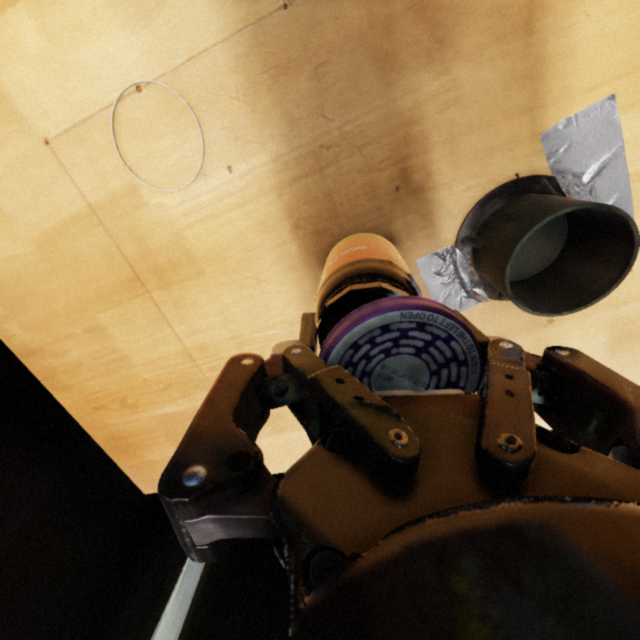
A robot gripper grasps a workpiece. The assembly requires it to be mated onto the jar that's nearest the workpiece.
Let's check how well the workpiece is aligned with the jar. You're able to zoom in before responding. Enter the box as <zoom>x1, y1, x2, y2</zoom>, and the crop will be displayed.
<zoom>270, 170, 570, 470</zoom>
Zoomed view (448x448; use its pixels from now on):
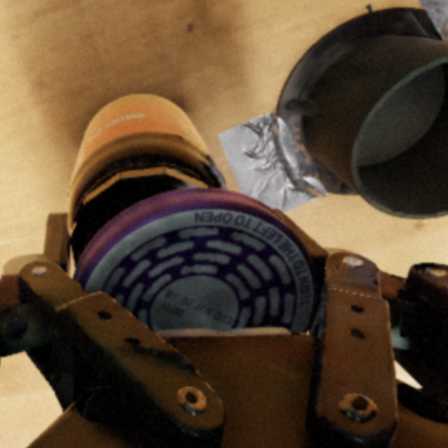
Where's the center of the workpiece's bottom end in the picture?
x=187, y=297
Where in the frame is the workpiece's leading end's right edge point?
x=306, y=274
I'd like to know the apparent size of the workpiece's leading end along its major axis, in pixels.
240 px
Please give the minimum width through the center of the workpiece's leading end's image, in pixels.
194 px
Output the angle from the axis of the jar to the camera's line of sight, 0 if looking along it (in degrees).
30.0°
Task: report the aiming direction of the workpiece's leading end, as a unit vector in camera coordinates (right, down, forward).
[-0.01, -0.41, 0.91]
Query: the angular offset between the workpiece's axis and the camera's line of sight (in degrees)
36.8°
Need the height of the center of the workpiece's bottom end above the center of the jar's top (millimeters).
38.8 mm
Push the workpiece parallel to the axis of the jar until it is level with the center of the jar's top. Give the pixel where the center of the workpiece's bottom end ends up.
x=173, y=233
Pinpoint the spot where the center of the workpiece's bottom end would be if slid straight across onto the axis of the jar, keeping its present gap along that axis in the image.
x=157, y=314
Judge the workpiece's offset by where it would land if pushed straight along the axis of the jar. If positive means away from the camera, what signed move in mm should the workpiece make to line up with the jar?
+5.0 mm
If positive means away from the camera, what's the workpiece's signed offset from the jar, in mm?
-5.0 mm
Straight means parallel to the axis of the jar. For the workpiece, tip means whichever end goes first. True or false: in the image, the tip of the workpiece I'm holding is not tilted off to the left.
False
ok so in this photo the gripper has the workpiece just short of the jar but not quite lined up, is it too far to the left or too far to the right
too far to the right
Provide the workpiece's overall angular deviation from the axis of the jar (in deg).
6.8°
